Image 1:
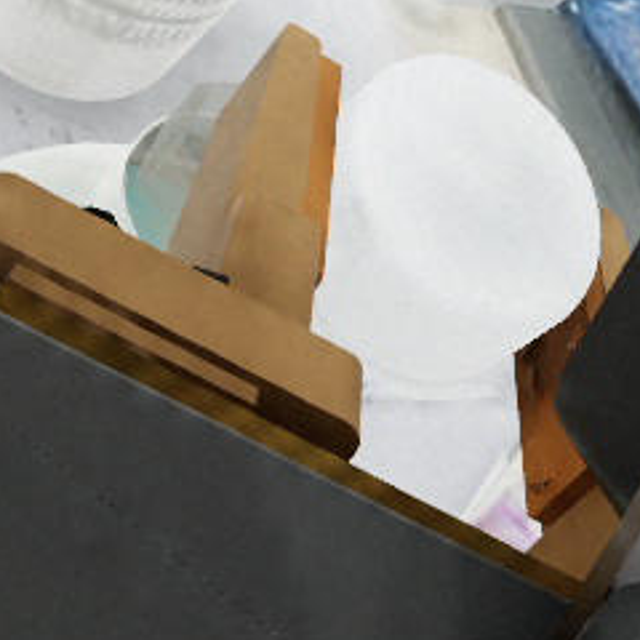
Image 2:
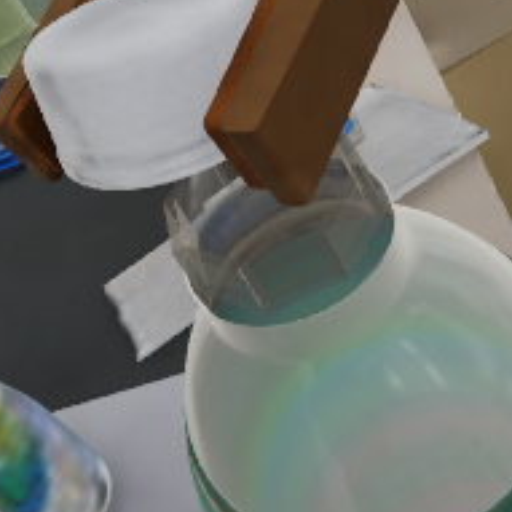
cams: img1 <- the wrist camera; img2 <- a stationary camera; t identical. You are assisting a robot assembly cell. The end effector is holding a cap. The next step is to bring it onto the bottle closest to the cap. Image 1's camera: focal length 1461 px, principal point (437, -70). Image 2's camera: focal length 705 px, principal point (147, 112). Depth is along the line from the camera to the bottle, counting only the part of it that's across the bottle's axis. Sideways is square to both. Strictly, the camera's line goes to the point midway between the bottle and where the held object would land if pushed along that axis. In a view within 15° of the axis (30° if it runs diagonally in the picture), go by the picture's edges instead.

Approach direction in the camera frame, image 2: [0.47, 0.74, 0.48]
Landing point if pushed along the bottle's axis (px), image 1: (371, 272)

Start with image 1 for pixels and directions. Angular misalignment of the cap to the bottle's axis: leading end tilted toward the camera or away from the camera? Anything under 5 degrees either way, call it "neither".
Away

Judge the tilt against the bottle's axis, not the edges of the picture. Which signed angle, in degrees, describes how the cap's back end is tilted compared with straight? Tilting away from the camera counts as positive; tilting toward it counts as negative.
-11°
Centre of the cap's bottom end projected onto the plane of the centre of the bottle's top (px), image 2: (188, 150)
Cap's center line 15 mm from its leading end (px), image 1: (479, 187)
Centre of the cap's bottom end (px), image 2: (172, 123)

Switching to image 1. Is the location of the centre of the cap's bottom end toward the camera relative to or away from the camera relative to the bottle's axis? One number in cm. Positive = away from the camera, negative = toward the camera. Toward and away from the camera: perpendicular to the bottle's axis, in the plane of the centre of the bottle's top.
0.05
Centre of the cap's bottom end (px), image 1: (398, 248)
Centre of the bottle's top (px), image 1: (275, 172)
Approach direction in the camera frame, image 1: [-0.60, 0.63, 0.49]

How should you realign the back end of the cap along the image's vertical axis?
Tilt it up
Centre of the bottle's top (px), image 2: (257, 184)
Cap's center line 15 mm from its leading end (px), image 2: (133, 18)
